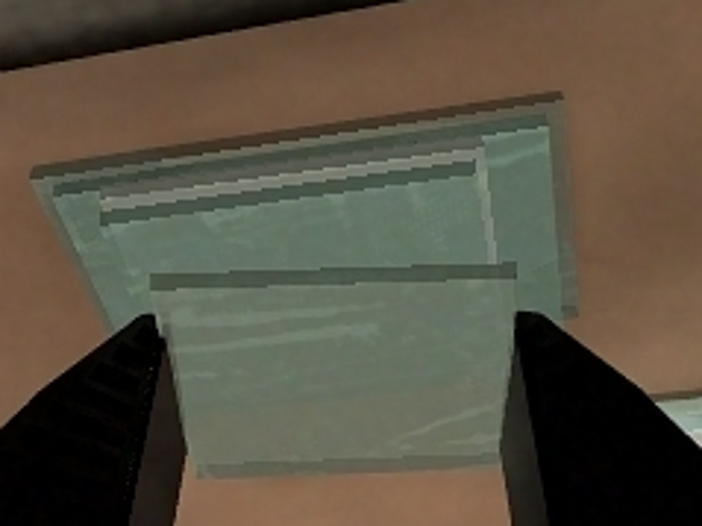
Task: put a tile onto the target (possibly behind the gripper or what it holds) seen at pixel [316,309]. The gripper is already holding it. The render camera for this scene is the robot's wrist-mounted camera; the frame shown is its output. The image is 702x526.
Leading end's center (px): [341, 371]
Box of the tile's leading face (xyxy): [150, 262, 516, 462]
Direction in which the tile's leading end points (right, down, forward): [-0.01, -0.75, 0.66]
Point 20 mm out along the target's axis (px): [313, 413]
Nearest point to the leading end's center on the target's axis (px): [315, 349]
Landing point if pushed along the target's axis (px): [341, 331]

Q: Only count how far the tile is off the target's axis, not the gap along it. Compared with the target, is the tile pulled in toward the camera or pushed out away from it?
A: Pushed out

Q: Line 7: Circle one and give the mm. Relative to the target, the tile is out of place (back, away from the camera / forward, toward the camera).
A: Back, away from the camera, 5.0 mm

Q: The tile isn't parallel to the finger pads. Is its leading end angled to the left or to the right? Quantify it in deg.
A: Unclear from this view: somewhere between 21° left and 10° right. I'd look again from closer, or from another side.

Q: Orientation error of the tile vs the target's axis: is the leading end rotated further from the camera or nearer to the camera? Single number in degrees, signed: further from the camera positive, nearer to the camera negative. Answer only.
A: 0

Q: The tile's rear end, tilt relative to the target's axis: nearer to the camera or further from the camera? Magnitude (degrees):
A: 0°

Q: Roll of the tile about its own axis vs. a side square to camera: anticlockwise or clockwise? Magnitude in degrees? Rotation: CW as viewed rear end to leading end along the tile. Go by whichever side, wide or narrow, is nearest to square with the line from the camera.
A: Anticlockwise, 3°

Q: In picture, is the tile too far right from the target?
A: Yes

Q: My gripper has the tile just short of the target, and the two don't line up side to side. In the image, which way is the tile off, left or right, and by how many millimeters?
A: Right, 4.0 mm

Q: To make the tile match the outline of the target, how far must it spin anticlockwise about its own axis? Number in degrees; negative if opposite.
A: 7

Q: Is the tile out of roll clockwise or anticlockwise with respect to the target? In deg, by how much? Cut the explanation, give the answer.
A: Clockwise, 7°
